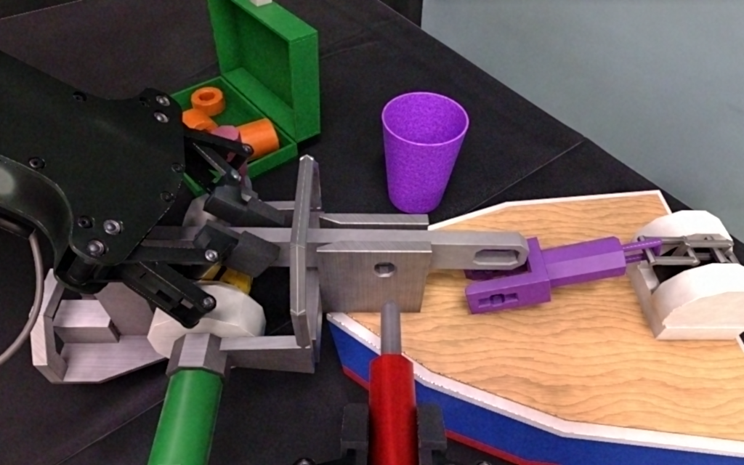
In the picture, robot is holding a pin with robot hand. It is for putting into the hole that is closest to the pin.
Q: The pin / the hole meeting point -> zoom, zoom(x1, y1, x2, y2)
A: zoom(310, 220, 470, 380)
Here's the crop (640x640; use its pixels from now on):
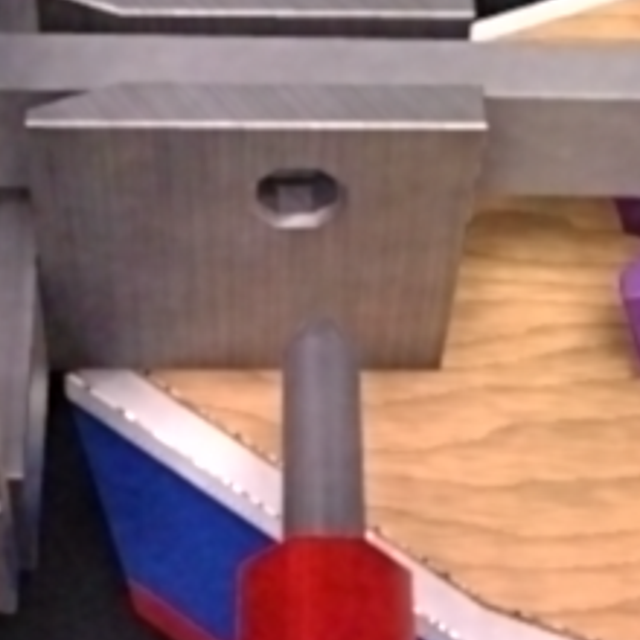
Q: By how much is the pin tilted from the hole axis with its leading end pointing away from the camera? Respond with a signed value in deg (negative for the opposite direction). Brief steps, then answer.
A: Leading end at (319, 328)
30 mm back along its center line: (323, 558)
If it were straight, that would be at (329, 592)
The difference has a component of 28.0 px towards the camera
At about 4.53 px/mm, that's 28.0 / 4.53 = 6.2 mm
Its back end leans asin(6.2 / 30) = 12° that way, so its leading end points away from the camera
Answer: +12
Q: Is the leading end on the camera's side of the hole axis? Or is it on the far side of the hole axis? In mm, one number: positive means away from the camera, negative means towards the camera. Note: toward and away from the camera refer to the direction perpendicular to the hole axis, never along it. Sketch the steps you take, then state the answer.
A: Leading end at (319, 328), hole at (298, 197)
Gap along the axis ≈ 17.4 mm
Pushed straight in, it lands at (315, 196)
Its miss has a component of 0.7 px towards the camera
Scale that way ≈ 5.17 px/mm
Offset = 0.7 / 5.17 = 0.1 mm
Answer: -0.1
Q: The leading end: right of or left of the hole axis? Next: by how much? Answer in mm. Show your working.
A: Leading end at (319, 328), hole at (298, 197)
Gap along the axis ≈ 17.4 mm
Pushed straight in, it lands at (315, 196)
Its miss has a component of 16.9 px right
Scale that way ≈ 8.87 px/mm
Offset = 16.9 / 8.87 = 1.9 mm
Answer: 1.9 mm right
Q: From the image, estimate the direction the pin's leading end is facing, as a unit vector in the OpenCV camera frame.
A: [0.02, -0.62, 0.78]
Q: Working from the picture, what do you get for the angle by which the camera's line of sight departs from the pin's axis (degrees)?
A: 46
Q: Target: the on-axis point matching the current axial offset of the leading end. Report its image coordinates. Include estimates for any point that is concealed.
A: (302, 329)
